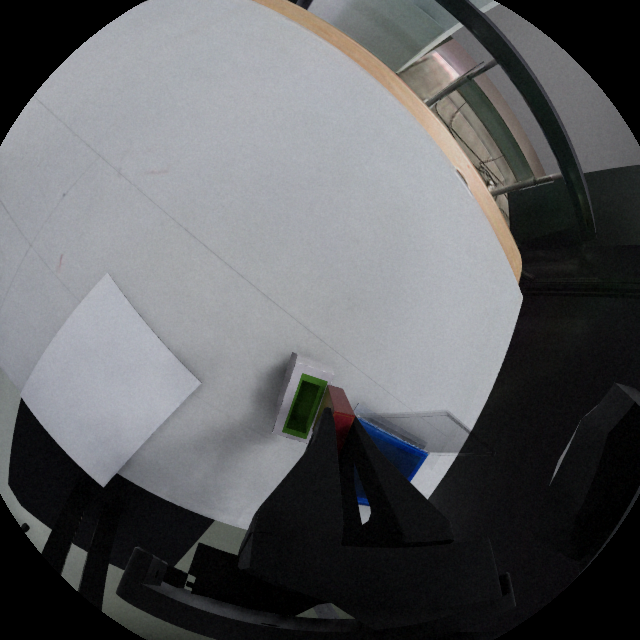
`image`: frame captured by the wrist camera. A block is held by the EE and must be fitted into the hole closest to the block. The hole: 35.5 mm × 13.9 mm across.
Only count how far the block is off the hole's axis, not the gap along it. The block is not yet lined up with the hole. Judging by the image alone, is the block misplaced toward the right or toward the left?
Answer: Toward the right
